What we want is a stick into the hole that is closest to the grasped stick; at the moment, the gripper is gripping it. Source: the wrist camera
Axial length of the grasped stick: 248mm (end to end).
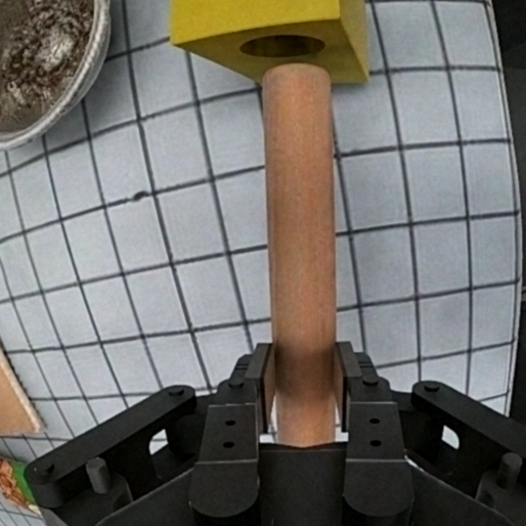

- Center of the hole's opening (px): [282, 47]
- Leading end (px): [295, 71]
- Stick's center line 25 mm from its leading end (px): [297, 128]
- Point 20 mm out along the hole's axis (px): [283, 95]
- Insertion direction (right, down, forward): [-0.03, -0.94, -0.35]
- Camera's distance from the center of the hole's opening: 15.7 cm
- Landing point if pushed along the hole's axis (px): [294, 53]
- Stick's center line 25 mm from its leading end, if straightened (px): [297, 129]
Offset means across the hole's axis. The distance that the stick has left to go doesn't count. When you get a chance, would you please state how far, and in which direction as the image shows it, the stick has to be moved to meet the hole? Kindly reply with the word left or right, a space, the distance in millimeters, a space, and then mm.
left 5 mm
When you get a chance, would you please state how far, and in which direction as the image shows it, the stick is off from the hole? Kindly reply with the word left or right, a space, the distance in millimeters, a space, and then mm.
right 5 mm
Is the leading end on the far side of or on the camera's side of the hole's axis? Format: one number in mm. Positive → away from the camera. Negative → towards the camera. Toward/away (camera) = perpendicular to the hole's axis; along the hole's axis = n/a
+11
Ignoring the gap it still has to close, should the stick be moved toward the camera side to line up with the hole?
Yes
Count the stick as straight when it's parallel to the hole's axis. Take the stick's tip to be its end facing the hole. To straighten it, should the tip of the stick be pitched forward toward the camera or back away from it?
The tip should be pitched forward toward the camera.
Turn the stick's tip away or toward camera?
toward
